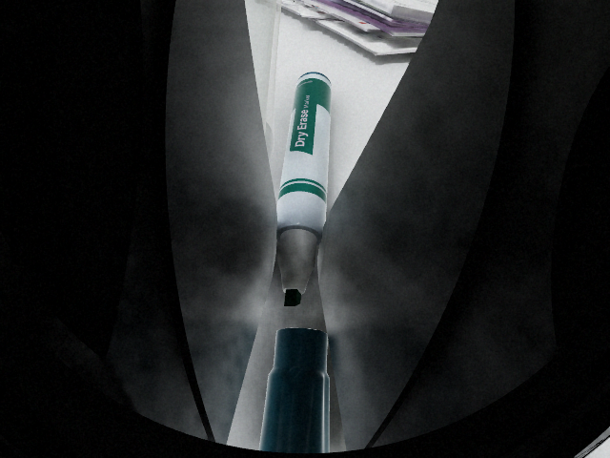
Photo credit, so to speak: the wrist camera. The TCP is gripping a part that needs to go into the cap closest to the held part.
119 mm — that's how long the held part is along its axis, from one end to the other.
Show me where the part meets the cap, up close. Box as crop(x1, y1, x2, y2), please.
crop(190, 200, 350, 360)
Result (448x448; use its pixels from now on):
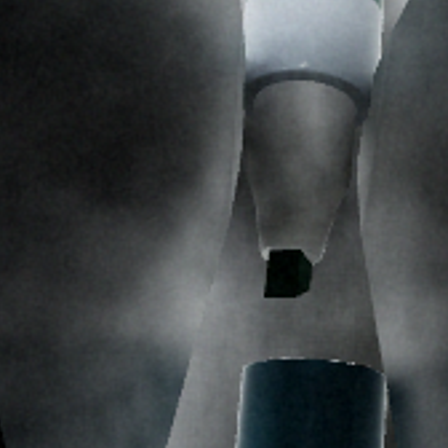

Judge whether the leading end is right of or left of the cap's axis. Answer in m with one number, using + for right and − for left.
-0.0035

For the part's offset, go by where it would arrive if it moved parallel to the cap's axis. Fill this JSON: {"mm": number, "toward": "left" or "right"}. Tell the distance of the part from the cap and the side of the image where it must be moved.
{"mm": 3.5, "toward": "right"}

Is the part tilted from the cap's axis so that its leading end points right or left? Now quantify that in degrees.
1° left

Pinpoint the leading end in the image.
[284, 302]

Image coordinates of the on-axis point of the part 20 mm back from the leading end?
[300, 129]

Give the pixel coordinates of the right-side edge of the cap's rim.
[378, 377]

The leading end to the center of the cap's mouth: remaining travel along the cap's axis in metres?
0.0072 m

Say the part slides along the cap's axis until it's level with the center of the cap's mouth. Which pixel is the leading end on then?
[278, 371]

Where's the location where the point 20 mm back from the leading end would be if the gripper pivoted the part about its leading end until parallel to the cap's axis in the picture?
[298, 128]

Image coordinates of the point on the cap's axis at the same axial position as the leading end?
[319, 303]

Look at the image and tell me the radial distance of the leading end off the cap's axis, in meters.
0.0035
